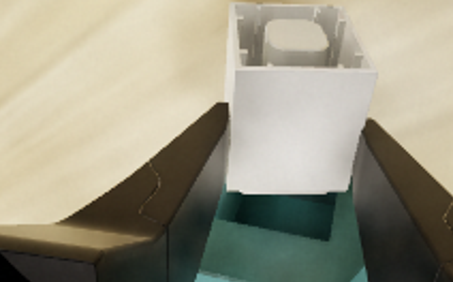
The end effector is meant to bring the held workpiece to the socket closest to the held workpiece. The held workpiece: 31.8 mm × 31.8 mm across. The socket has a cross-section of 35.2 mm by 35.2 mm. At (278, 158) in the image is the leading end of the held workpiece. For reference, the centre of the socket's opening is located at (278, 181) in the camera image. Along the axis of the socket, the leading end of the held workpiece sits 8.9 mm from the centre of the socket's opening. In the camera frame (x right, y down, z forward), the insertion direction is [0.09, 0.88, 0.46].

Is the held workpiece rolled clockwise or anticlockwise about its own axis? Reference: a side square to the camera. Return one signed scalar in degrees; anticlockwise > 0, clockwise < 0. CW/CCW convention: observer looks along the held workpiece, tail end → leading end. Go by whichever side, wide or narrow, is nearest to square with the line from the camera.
13

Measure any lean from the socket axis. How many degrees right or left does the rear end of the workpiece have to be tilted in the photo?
8° left.

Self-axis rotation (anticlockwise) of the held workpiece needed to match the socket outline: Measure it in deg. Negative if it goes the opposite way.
-20

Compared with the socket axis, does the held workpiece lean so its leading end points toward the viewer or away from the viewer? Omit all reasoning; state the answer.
Away

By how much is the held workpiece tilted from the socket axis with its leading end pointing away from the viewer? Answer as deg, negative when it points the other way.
3

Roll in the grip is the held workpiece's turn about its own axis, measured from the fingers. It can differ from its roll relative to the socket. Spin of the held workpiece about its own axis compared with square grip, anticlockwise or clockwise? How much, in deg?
Anticlockwise, 10°
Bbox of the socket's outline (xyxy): [203, 136, 343, 242]
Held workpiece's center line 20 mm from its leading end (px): (285, 105)
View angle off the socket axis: 45°
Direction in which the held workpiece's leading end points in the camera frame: [-0.05, 0.86, 0.51]
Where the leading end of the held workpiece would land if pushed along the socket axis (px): (279, 181)
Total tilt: 9°
